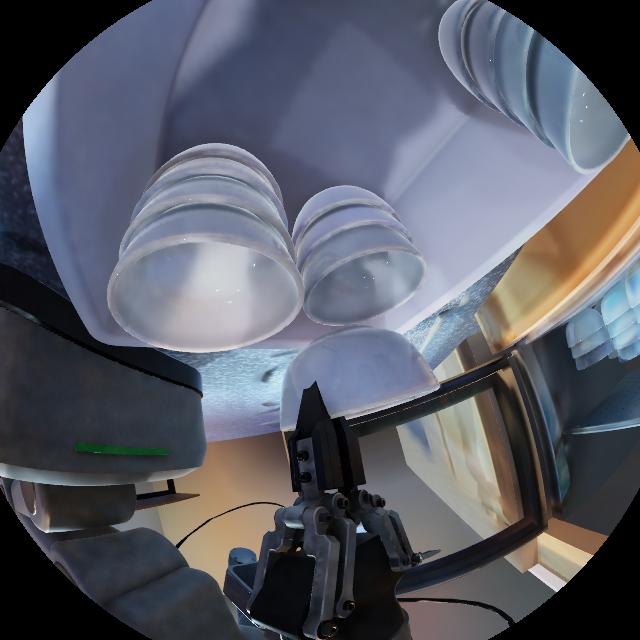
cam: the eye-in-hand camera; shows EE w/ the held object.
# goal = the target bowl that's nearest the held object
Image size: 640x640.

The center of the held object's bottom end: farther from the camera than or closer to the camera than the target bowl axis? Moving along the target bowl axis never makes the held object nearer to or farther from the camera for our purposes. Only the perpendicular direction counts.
Closer
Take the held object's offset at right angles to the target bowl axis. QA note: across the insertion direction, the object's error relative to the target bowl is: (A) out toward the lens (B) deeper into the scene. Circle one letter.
A
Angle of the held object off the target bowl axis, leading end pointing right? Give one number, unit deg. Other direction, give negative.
+1
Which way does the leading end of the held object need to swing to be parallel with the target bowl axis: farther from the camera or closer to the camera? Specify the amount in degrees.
1 degree farther
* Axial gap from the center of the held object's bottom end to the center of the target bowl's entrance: 38 mm
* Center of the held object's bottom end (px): (342, 342)
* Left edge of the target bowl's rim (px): (310, 314)
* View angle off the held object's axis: 71 degrees
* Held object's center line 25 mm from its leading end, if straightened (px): (351, 373)
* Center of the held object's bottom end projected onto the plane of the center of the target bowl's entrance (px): (330, 299)
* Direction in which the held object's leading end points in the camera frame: [-0.22, -0.88, 0.42]
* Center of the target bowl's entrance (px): (368, 293)
